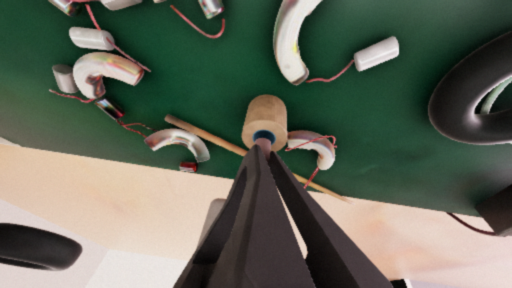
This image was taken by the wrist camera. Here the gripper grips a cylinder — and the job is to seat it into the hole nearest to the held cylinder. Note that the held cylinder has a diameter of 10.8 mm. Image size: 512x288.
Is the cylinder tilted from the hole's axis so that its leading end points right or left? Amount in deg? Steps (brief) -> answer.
Leading end at (263, 141)
10 mm back along its center line: (261, 154)
If it were straight, that would be at (262, 152)
The difference has a component of 0.5 px left
At about 1.55 px/mm, that's 0.5 / 1.55 = 0.3 mm
Its rear end leans asin(0.3 / 10) = 2° that way, so its leading end points right
Answer: Right, 2 degrees
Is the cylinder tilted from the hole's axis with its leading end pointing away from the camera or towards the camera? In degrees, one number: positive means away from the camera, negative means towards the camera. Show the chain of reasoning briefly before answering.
Leading end at (263, 141)
10 mm back along its center line: (261, 154)
If it were straight, that would be at (262, 152)
The difference has a component of 2.0 px away from the camera
At about 1.03 px/mm, that's 2.0 / 1.03 = 1.9 mm
Its rear end leans asin(1.9 / 10) = 11° that way, so its leading end points towards the camera
Answer: -11
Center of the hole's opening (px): (264, 138)
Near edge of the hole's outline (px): (264, 130)
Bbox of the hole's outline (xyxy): [253, 130, 274, 146]
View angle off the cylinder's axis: 56 degrees
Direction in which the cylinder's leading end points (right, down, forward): [0.15, -0.82, 0.55]
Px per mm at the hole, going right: 1.5
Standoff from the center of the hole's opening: 2.7 mm
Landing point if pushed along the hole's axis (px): (263, 139)
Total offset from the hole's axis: 0.6 mm
